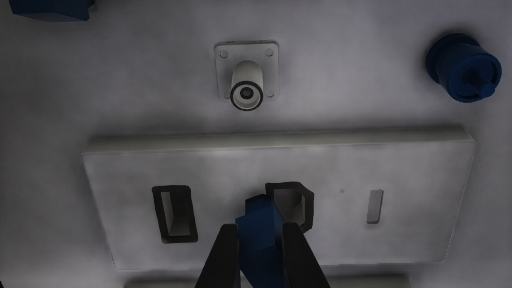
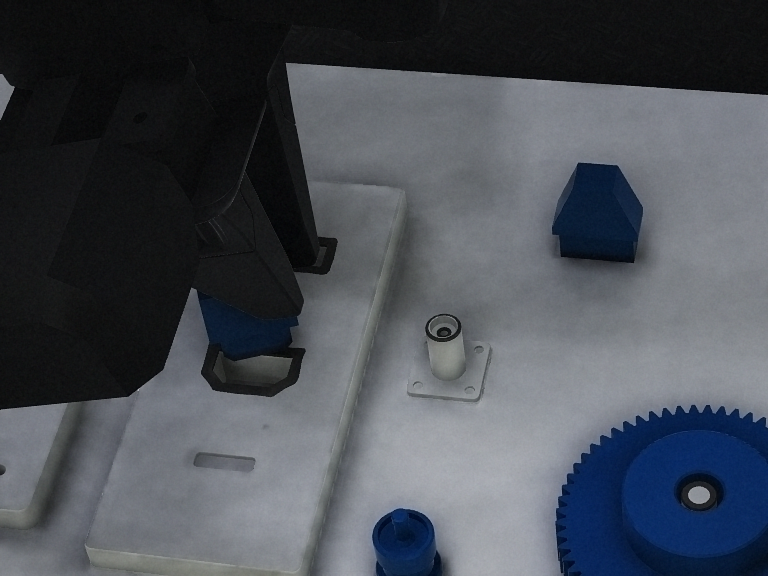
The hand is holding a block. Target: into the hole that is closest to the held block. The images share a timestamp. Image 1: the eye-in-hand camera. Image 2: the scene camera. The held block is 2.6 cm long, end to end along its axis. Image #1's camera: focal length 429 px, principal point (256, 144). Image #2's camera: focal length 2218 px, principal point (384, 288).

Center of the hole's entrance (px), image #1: (289, 211)
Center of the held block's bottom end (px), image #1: (267, 214)
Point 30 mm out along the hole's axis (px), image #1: (297, 286)
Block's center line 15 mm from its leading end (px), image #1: (269, 248)
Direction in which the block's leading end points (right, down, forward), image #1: [-0.01, -0.52, 0.86]
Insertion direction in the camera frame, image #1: [0.00, -0.52, 0.85]
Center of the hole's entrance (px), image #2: (250, 368)
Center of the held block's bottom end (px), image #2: (257, 343)
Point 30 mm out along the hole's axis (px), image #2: (230, 284)
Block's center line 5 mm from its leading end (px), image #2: (254, 329)
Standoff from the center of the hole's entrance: 0.8 mm
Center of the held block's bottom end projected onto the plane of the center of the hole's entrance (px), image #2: (257, 345)
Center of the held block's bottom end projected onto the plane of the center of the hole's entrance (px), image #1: (267, 212)

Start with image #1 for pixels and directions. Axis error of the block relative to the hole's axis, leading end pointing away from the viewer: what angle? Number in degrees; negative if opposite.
0
